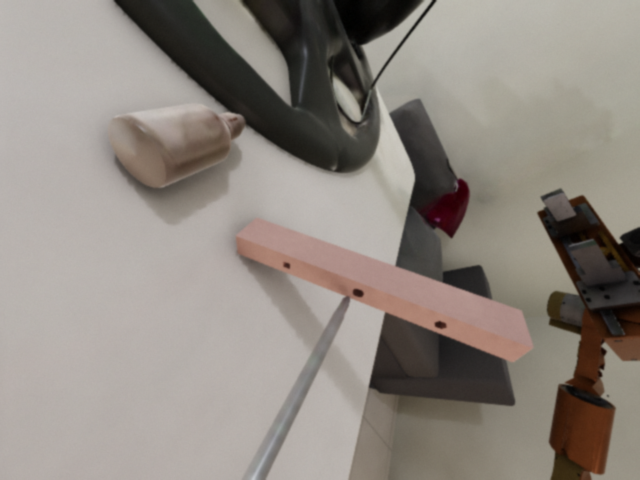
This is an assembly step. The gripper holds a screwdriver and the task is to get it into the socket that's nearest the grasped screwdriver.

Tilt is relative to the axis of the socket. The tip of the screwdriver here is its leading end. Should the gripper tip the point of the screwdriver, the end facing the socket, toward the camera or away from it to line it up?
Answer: Toward the camera
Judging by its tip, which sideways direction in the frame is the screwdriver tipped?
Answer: Right
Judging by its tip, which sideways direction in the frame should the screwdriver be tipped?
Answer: Left
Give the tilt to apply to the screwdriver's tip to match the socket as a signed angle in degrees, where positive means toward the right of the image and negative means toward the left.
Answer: -4°
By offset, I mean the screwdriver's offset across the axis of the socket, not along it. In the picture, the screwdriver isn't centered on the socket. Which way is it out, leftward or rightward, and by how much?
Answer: Leftward, 4.1 mm
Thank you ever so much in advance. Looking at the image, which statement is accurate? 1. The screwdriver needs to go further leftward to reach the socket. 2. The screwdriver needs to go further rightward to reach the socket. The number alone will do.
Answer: 2
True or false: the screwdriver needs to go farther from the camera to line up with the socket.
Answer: False
